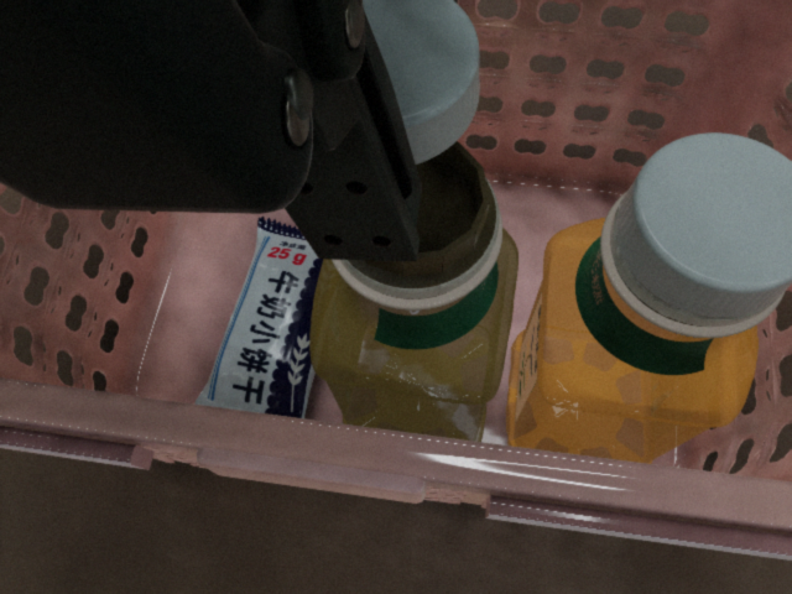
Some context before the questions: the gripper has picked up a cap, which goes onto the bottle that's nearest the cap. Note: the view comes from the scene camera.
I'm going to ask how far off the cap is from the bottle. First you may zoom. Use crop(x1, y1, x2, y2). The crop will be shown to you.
crop(220, 0, 610, 390)
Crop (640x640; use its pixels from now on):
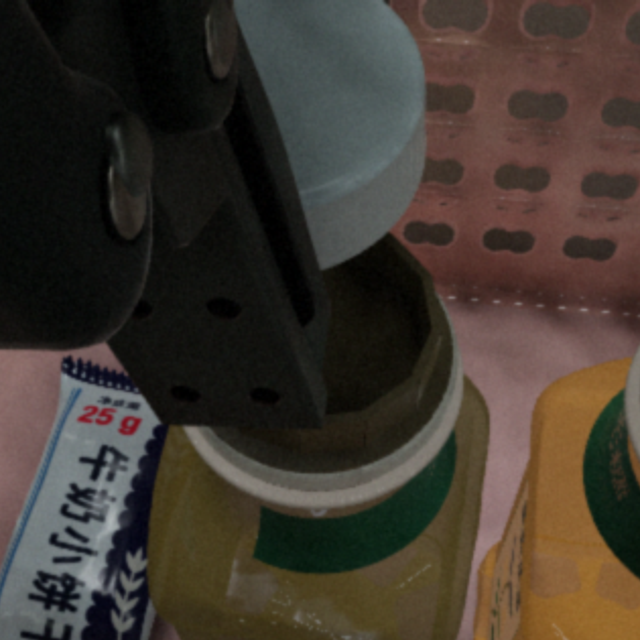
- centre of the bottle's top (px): (316, 315)
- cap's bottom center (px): (270, 152)
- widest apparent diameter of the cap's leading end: 308 px
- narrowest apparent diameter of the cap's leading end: 241 px
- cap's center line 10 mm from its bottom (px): (264, 94)
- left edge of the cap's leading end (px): (117, 164)
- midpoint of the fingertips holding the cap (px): (293, 181)
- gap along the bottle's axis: 14 mm
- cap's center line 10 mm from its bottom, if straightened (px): (265, 95)
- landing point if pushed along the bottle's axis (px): (276, 223)
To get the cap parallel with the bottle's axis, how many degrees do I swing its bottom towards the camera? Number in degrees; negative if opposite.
-1.0
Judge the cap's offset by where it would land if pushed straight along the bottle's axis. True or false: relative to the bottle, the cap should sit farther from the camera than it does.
False
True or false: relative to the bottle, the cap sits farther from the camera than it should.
True
